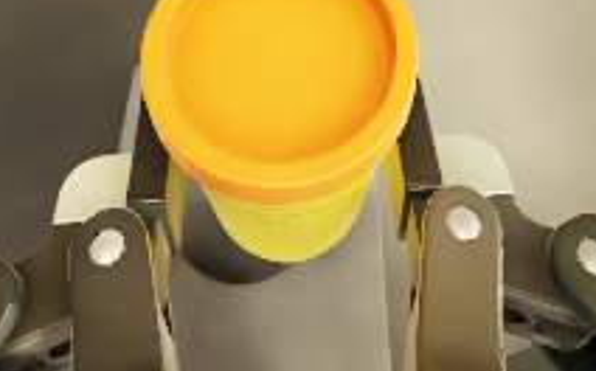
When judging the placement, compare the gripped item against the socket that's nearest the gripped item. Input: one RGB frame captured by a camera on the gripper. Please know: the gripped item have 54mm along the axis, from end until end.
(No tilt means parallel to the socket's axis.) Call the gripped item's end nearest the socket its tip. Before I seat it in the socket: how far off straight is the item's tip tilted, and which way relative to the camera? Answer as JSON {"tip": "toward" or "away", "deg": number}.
{"tip": "toward", "deg": 4.9}
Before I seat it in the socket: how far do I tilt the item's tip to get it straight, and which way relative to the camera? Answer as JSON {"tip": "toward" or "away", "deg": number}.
{"tip": "away", "deg": 4.9}
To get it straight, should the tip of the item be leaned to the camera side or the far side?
Lean it 4.9° to the far side.
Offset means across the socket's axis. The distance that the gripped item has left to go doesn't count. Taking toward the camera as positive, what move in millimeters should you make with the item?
-4.6 mm
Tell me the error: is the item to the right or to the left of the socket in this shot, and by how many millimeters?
To the right, 10.8 millimeters
